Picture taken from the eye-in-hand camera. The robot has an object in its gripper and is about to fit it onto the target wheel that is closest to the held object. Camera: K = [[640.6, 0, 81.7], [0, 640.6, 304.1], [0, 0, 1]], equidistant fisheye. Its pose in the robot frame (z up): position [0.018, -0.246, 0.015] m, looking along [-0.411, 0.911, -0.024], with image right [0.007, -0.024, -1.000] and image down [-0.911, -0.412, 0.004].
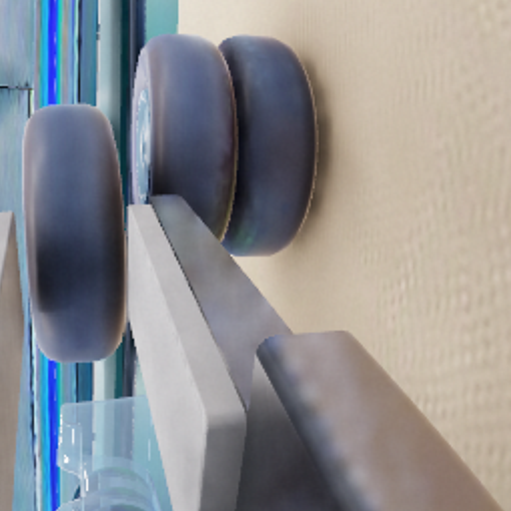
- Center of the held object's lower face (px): (115, 231)
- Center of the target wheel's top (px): (139, 146)
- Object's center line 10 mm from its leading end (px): (57, 234)
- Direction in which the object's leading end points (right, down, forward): [1.00, -0.06, 0.03]
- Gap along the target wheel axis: 5.5 mm
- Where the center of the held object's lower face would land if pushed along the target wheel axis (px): (147, 231)
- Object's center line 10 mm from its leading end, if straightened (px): (56, 231)

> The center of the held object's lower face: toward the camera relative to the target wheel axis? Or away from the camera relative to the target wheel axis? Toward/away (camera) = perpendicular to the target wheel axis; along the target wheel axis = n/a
Toward

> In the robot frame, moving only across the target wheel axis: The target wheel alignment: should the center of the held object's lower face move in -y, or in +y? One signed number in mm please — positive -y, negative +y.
-16.0

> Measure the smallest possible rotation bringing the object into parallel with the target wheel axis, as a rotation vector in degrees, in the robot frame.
[-1, 3, 0]

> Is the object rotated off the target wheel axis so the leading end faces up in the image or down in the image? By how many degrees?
Up, 3.0°

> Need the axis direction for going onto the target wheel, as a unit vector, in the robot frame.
[0.00, 0.00, -1.00]

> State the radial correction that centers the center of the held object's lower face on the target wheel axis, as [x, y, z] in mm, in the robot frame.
[12.0, 16.0, 0.0]

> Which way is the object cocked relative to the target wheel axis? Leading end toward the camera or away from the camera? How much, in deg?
Away, 0.7°
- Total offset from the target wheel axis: 20.0 mm
